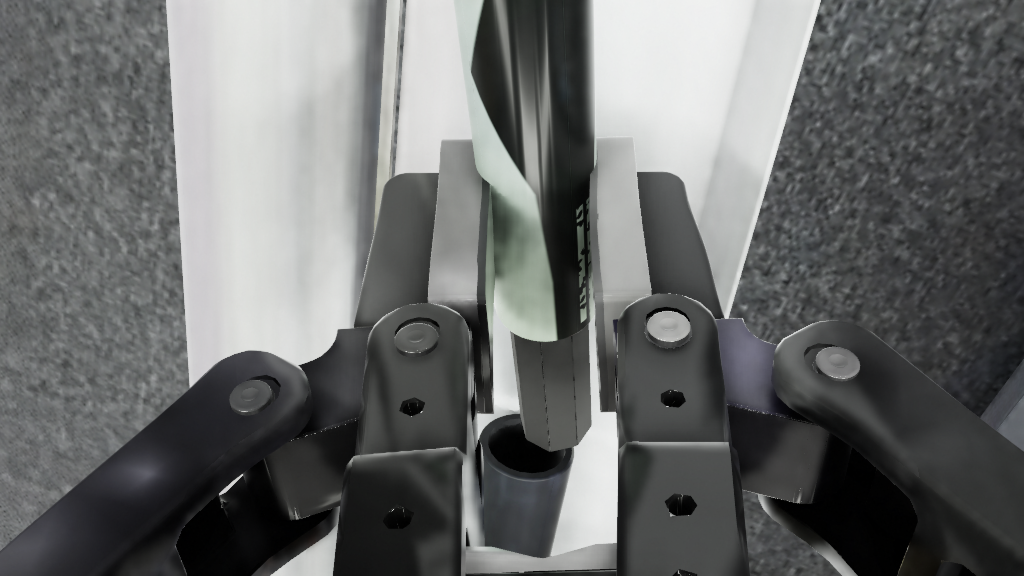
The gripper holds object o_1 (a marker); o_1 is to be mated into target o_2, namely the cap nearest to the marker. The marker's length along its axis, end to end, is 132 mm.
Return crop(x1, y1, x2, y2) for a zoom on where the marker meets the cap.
crop(370, 170, 740, 540)
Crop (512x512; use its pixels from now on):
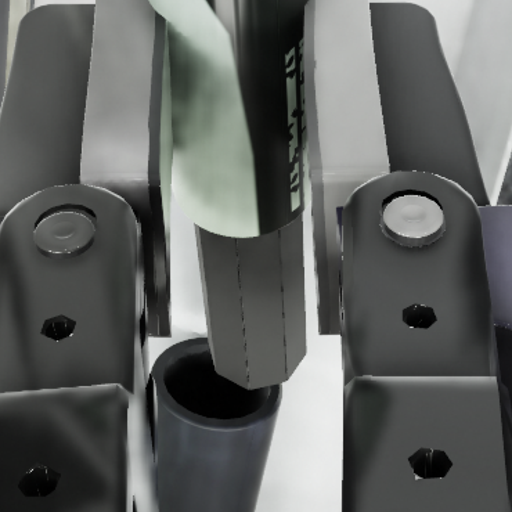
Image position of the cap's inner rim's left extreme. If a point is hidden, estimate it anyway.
(163, 369)
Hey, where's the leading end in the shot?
(257, 347)
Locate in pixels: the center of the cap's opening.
(217, 380)
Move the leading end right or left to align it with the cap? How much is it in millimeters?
left, 4.6 mm
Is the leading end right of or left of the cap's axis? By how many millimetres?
right, 4.6 mm
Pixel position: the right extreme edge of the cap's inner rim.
(270, 391)
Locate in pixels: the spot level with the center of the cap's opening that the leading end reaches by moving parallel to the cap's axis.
(250, 381)
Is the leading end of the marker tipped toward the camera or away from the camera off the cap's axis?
away
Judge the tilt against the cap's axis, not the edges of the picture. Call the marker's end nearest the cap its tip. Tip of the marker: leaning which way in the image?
Right
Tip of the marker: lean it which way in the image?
Left
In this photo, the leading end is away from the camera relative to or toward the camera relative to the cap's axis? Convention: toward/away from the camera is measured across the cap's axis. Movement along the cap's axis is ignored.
away
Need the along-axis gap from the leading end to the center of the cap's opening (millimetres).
6.5 mm
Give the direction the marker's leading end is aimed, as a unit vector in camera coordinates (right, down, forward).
[0.07, 0.64, 0.77]
